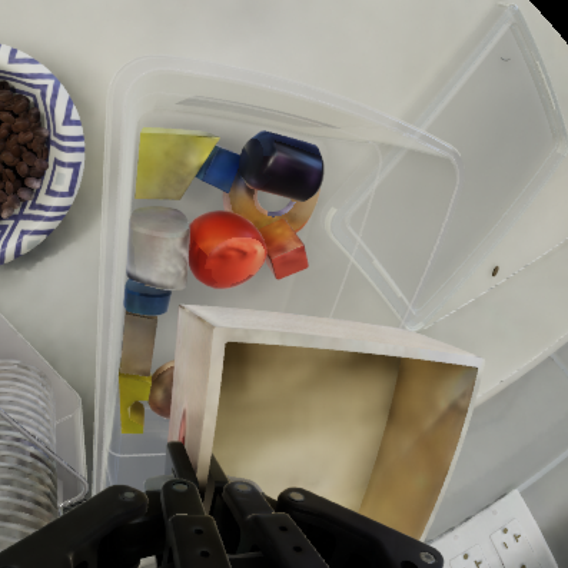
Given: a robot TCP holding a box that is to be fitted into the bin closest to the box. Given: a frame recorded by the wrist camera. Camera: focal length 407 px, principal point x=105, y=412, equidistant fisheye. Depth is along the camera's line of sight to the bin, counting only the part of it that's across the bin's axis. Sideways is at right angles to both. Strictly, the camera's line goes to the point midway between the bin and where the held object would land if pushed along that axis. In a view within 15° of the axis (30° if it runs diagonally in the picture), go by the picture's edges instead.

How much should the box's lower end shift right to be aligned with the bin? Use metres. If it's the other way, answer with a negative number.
0.002
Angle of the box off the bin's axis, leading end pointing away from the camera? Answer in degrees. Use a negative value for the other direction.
22
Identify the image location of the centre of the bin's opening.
x=262, y=376
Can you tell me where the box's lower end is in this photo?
x=288, y=438
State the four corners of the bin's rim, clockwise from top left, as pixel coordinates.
x=131, y=69, x=462, y=165, x=295, y=502, x=101, y=518
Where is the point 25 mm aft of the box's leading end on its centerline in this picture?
x=308, y=461
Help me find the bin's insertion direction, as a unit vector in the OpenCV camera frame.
[-0.08, -0.71, 0.70]
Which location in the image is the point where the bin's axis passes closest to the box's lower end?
x=293, y=438
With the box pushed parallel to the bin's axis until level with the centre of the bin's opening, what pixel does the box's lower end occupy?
x=258, y=376
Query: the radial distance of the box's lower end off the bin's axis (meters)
0.003
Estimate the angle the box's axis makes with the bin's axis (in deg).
24
